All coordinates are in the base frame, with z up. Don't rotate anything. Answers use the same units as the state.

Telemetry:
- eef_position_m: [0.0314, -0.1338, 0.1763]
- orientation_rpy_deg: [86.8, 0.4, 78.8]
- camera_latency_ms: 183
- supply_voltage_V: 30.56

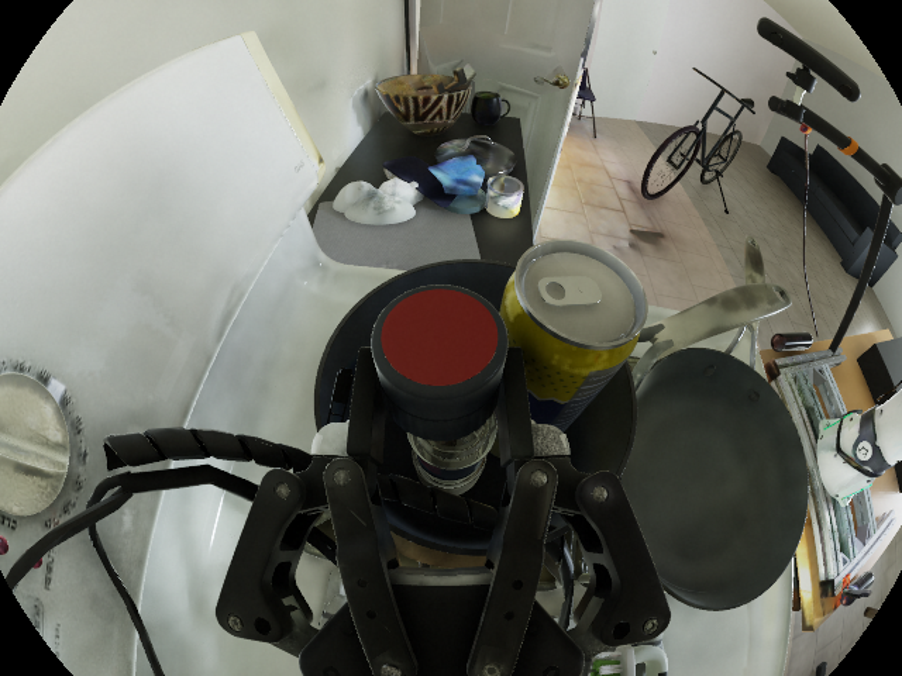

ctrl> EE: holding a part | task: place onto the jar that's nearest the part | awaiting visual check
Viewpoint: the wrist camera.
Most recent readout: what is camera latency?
183 ms
